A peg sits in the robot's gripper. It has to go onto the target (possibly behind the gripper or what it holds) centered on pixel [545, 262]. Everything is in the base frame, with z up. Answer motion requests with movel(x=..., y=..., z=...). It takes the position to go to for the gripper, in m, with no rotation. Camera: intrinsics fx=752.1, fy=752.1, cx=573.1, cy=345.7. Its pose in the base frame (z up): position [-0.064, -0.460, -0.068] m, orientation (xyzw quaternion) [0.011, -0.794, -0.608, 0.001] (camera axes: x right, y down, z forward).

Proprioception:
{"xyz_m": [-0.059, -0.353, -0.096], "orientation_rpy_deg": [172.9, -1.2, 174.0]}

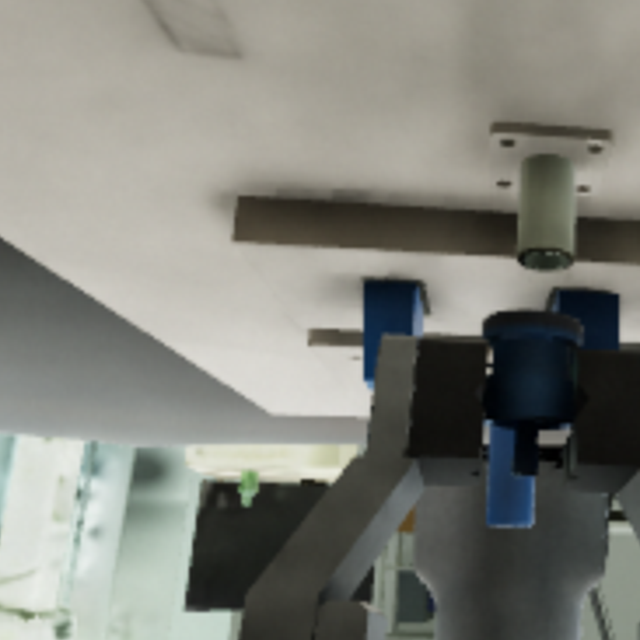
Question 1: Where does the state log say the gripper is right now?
[-0.059, -0.353, -0.096]
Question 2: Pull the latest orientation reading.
[172.9, -1.2, 174.0]
